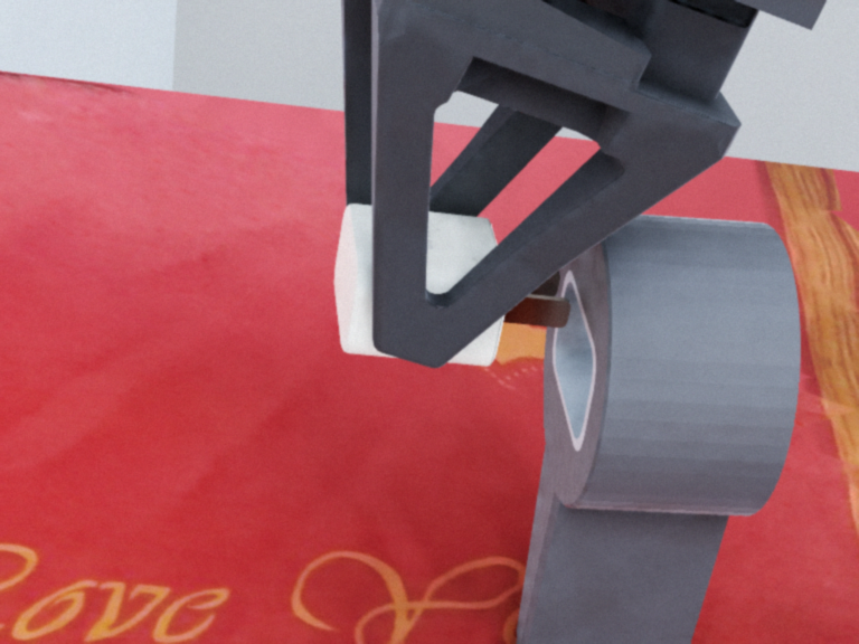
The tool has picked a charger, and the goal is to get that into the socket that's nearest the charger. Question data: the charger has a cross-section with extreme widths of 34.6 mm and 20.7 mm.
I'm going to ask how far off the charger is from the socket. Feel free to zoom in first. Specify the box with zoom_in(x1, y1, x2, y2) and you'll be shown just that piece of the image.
zoom_in(220, 30, 690, 500)
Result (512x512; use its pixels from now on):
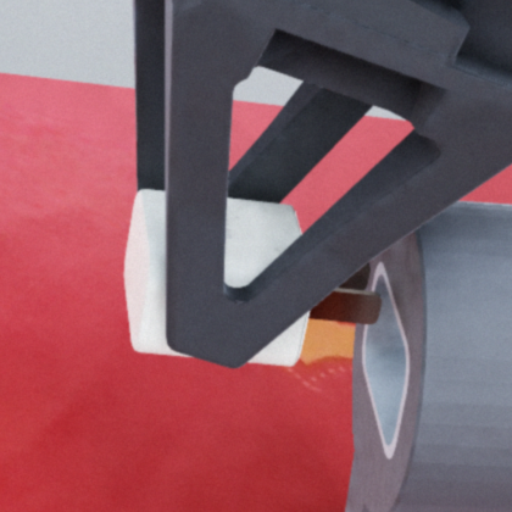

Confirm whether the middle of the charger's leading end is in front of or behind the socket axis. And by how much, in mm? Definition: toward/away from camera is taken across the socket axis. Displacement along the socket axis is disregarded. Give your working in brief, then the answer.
Leading end at (373, 292), socket at (384, 358)
Gap along the axis ≈ 3.3 mm
Pushed straight in, it lands at (390, 293)
Its miss has a component of 2.0 px toward the viewer
Scale that way ≈ 1.13 px/mm
Offset = 2.0 / 1.13 = 1.8 mm
So: in front, 1.8 mm

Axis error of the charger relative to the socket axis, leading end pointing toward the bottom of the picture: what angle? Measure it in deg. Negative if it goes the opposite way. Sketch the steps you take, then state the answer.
Leading end at (373, 292)
30 mm back along its center line: (219, 276)
If it were straight, that would be at (218, 282)
The difference has a component of 5.8 px toward the top of the picture
At about 5.3 px/mm, that's 5.8 / 5.3 = 1.1 mm
Its rear end leans asin(1.1 / 30) = 2° that way, so its leading end points toward the bottom of the picture
So: 2

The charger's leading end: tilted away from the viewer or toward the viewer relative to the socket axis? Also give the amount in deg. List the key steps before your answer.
Leading end at (373, 292)
30 mm back along its center line: (219, 276)
If it were straight, that would be at (218, 282)
The difference has a component of 0.8 px toward the viewer
At about 0.68 px/mm, that's 0.8 / 0.68 = 1.2 mm
Its rear end leans asin(1.2 / 30) = 2° that way, so its leading end points away from the viewer
So: away, 2°

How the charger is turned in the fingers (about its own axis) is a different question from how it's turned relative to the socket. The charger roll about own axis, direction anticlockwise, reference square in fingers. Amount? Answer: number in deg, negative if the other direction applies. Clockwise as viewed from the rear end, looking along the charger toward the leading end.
-1

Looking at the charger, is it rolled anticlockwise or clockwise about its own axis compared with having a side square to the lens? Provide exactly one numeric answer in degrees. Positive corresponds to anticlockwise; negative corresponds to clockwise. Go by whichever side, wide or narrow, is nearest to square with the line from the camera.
-28

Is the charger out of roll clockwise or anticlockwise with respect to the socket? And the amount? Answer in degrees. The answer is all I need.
anticlockwise, 2°
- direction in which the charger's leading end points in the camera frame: [0.98, 0.10, 0.17]
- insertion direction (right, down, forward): [0.99, 0.06, 0.13]
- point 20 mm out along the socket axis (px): (281, 352)
